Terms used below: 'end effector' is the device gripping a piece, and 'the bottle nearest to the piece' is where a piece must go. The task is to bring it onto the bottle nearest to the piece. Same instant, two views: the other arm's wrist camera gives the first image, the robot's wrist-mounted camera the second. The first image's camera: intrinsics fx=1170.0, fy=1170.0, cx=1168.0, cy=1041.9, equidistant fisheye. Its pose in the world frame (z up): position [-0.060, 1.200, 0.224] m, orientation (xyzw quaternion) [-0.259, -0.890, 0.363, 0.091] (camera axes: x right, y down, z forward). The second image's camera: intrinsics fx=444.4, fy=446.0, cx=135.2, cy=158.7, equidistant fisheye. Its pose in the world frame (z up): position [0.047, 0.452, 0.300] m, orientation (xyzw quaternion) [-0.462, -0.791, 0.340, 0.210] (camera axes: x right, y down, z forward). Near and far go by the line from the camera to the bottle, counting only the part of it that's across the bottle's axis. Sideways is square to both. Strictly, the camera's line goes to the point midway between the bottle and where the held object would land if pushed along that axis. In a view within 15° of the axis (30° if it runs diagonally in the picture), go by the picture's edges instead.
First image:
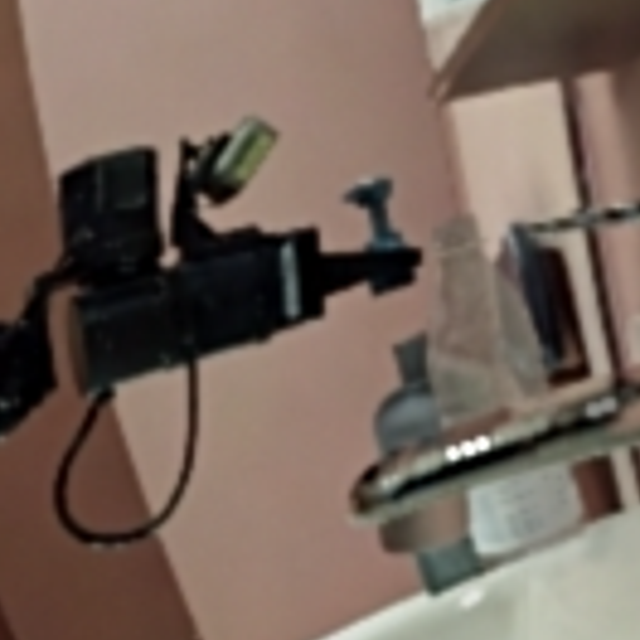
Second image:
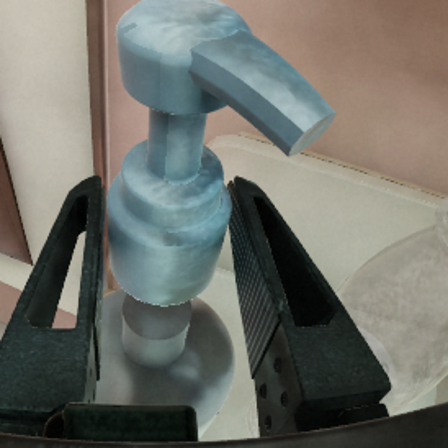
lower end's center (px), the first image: (395, 290)
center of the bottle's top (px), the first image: (409, 338)
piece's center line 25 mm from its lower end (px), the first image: (386, 252)
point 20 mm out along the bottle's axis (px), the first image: (402, 307)
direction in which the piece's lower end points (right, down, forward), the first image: [0.03, 0.70, 0.71]
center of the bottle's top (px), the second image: (157, 308)
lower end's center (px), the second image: (163, 260)
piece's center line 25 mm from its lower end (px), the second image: (169, 199)
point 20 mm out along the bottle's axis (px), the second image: (161, 277)
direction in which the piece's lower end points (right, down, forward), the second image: [-0.02, 0.74, 0.68]
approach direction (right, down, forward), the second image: [-0.02, 0.73, 0.68]
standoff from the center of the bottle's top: 32.2 mm
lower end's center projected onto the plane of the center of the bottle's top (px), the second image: (156, 313)
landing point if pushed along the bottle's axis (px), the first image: (407, 339)
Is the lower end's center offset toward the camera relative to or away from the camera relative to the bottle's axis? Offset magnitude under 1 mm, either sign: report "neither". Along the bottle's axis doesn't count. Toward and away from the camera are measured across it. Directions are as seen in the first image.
neither
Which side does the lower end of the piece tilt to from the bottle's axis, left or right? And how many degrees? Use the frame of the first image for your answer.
0 degrees
